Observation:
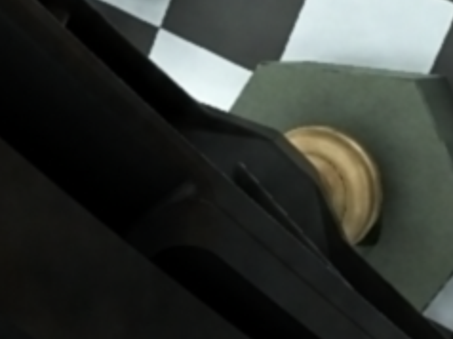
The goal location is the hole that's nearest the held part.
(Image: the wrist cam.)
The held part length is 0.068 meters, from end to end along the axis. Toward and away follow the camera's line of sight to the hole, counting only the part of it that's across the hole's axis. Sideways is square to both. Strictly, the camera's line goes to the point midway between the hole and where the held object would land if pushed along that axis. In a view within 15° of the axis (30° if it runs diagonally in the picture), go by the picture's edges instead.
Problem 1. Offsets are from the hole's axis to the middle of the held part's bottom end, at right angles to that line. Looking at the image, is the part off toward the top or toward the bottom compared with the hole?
It's off toward the top of the image.
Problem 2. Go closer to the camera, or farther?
Farther.
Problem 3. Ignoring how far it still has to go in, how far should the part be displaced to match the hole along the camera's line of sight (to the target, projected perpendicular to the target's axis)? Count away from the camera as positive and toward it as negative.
+5 mm
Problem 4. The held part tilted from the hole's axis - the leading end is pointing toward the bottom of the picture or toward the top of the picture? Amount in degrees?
0°
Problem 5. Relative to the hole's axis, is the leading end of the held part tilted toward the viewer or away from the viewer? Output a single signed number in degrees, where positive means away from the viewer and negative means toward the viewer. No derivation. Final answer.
1
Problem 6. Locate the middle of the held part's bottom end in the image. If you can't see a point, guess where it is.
(324, 187)
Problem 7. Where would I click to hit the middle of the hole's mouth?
(322, 211)
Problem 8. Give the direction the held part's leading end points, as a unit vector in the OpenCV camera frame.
[0.30, -0.12, 0.95]
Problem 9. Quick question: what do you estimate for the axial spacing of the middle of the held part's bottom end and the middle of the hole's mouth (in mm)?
5
